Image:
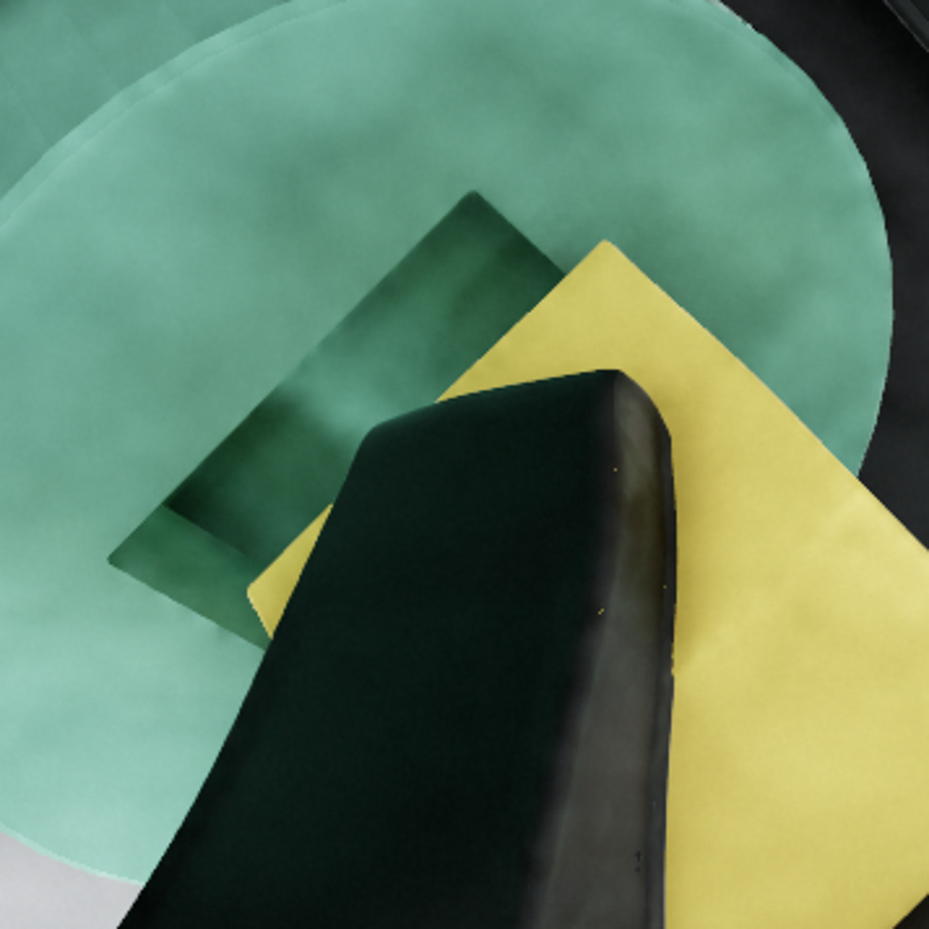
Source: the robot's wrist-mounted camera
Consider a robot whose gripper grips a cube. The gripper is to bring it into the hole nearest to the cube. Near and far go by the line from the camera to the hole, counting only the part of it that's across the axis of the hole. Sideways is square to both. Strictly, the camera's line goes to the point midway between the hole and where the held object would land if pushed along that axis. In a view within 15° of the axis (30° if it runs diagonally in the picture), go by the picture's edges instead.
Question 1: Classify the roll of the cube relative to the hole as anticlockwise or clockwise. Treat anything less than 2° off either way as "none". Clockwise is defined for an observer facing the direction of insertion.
none
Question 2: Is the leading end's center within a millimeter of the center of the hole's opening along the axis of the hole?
No
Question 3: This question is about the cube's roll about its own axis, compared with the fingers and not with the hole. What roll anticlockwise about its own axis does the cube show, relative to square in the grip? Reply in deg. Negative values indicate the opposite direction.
-4
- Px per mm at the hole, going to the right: 13.4
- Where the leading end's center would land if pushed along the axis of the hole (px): (519, 473)
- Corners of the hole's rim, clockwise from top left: (470, 185), (731, 428), (423, 738), (103, 561)
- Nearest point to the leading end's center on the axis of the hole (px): (487, 546)
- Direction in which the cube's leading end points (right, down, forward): [-0.51, -0.52, 0.68]
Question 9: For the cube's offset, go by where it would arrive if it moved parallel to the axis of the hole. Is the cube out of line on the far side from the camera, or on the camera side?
On the far side from the camera, 3.4 mm.
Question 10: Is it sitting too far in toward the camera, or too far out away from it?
Too far out away from it
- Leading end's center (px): (563, 529)
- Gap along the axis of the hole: 7.5 mm
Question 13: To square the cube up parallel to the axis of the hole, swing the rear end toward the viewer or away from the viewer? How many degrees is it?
Away, 3°
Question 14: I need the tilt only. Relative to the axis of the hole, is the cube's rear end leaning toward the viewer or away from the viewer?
Toward
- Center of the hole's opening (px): (445, 489)
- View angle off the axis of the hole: 43°
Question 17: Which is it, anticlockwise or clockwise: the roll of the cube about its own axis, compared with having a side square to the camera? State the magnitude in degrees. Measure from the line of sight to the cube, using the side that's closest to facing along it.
Anticlockwise, 8°
